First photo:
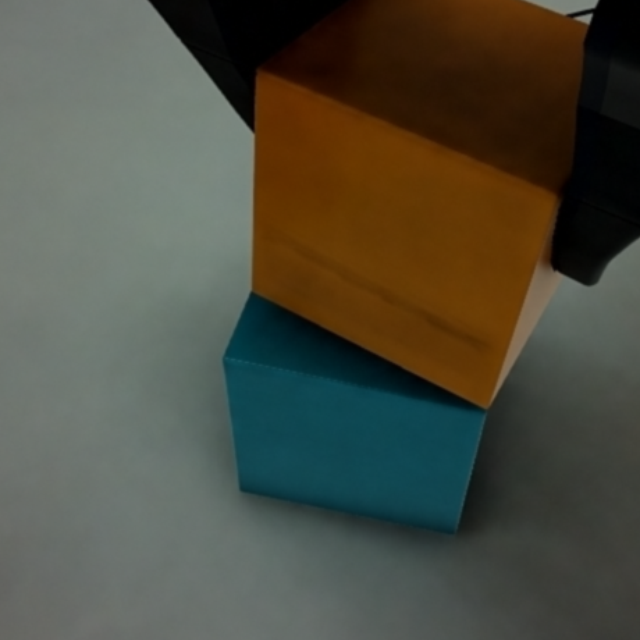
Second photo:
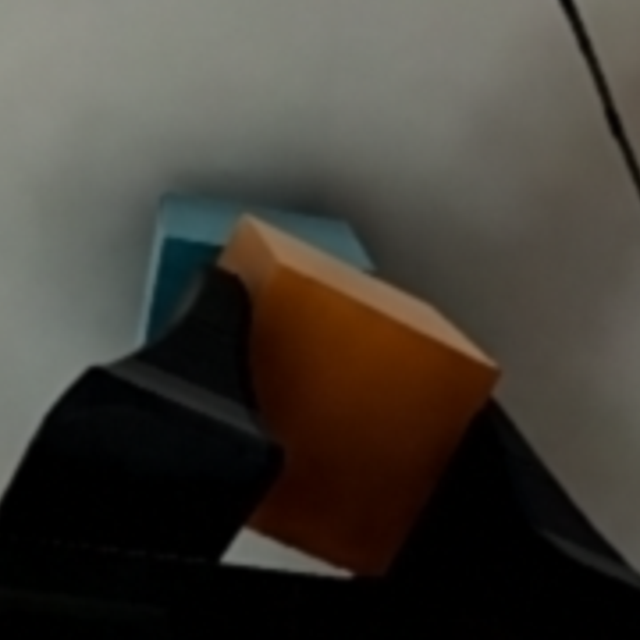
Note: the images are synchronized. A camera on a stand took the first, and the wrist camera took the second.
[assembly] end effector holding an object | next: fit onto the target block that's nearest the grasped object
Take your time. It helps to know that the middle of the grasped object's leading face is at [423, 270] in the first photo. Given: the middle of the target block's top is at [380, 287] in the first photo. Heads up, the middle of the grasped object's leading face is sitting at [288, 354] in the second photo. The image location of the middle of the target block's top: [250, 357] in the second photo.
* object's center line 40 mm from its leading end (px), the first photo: [470, 56]
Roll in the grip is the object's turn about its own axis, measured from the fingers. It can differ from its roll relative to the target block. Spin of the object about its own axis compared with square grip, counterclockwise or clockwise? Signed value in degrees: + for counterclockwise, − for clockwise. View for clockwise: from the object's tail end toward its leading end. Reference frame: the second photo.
-1
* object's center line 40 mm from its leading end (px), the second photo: [331, 431]
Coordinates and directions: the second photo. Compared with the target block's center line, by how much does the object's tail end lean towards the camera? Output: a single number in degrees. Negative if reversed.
2
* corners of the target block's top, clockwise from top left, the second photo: [162, 234], [380, 273], [332, 470], [125, 438]
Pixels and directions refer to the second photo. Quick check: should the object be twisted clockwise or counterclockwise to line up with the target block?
counterclockwise
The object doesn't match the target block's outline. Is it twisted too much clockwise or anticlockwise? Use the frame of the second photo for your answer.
clockwise
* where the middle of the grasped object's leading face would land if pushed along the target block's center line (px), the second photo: [287, 349]
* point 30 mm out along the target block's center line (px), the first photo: [392, 144]
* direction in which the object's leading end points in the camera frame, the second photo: [-0.12, -0.27, 0.96]
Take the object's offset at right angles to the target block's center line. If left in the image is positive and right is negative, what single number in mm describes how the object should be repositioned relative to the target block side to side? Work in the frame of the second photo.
+6.9 mm
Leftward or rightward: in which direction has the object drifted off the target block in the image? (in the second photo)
Rightward
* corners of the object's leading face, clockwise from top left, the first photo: [375, 161], [579, 251], [486, 411], [248, 292]
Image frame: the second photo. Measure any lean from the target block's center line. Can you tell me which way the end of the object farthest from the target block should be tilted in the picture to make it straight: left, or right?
Left
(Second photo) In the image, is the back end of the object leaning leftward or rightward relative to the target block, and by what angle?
Rightward, 4°
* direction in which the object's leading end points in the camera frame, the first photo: [-0.14, 0.71, 0.69]
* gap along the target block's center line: 3.1 mm
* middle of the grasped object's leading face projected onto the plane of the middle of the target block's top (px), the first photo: [422, 283]
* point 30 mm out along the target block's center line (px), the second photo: [263, 419]
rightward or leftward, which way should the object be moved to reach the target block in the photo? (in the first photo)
leftward
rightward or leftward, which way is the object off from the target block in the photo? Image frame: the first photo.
rightward
